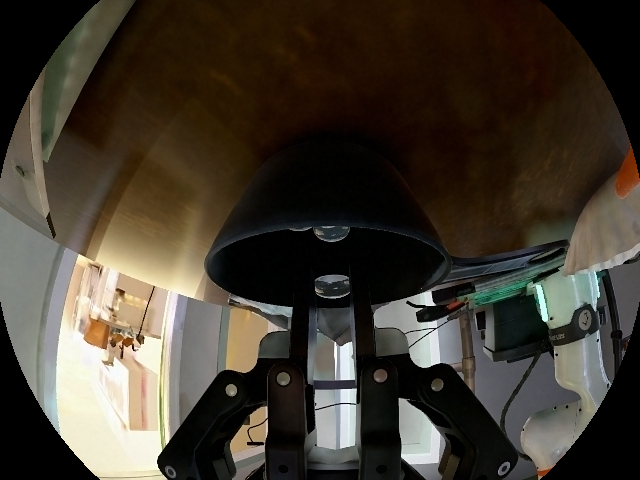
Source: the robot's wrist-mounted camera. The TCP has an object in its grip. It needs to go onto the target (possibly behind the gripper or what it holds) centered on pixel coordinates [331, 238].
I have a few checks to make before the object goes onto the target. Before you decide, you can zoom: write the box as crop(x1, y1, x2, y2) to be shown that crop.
crop(270, 210, 370, 310)
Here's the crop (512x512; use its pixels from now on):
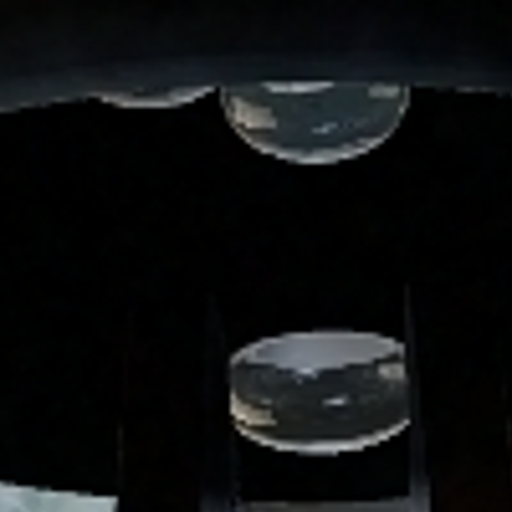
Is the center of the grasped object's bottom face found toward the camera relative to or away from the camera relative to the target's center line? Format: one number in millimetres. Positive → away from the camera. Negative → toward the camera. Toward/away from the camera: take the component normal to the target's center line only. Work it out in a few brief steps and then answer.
Leading end at (320, 351), target at (316, 143)
Gap along the axis ≈ 21.7 mm
Pushed straight on, it lands at (316, 142)
Its miss has a component of 0.9 px toward the camera
Scale that way ≈ 4.8 px/mm
Offset = 0.9 / 4.8 = 0.2 mm
Answer: -0.2
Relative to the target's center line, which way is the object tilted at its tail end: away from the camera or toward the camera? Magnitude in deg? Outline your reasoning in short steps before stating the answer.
Leading end at (320, 351)
10 mm back along its center line: (324, 459)
If it were straight, that would be at (322, 458)
The difference has a component of 1.5 px away from the camera
At about 2.46 px/mm, that's 1.5 / 2.46 = 0.6 mm
Its tail end leans asin(0.6 / 10) = 3° that way, so its leading end points toward the camera
Answer: 3° away
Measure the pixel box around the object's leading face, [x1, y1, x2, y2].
[222, 324, 418, 374]
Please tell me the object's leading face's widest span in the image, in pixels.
196
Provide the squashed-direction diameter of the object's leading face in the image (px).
49
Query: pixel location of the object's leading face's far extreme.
(320, 374)
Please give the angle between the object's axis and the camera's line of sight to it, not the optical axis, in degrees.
75
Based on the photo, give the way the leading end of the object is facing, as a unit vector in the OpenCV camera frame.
[-0.02, -0.91, 0.42]
